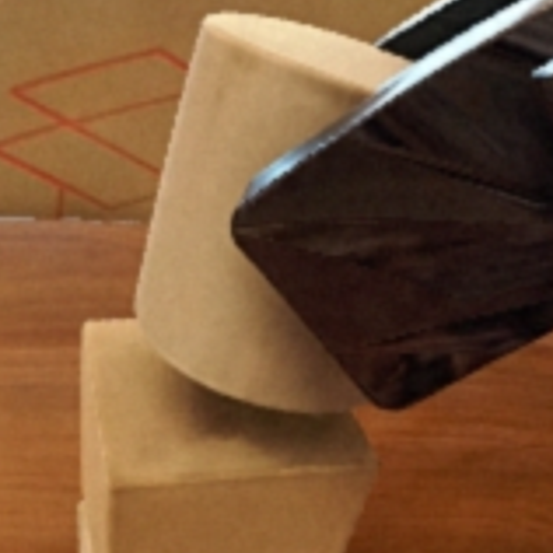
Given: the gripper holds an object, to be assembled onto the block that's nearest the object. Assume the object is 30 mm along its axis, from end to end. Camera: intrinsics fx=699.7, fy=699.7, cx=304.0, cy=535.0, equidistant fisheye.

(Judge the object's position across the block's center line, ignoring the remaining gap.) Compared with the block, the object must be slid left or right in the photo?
Left
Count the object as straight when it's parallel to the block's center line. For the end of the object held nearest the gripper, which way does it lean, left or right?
right
